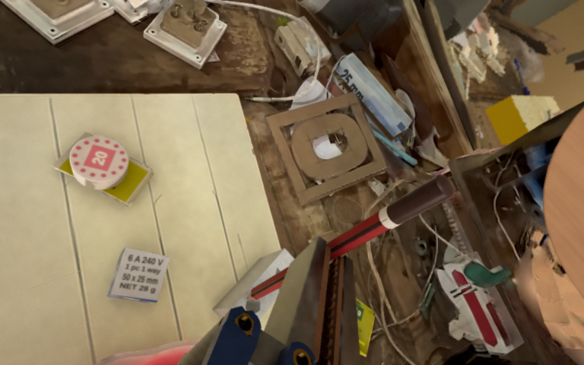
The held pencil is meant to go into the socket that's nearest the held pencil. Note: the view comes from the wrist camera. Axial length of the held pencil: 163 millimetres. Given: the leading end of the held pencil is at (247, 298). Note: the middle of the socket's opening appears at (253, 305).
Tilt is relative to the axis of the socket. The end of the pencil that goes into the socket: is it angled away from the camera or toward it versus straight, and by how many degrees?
Toward the camera, 2°

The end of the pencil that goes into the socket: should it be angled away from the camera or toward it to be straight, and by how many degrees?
Away from the camera, 2°

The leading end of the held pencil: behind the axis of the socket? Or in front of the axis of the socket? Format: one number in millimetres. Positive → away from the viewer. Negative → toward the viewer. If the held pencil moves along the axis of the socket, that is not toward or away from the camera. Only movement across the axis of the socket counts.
-4.2

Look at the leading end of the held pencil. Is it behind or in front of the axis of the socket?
In front

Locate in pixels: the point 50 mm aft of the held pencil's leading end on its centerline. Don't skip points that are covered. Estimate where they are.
(281, 279)

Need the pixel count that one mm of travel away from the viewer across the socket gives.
1.4

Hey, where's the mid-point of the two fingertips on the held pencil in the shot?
(319, 267)

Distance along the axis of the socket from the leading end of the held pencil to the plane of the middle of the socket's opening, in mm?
0.9 mm

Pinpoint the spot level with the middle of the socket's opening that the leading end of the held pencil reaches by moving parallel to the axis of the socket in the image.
(246, 298)

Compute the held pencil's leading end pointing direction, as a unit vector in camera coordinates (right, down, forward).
[-0.47, 0.47, 0.75]
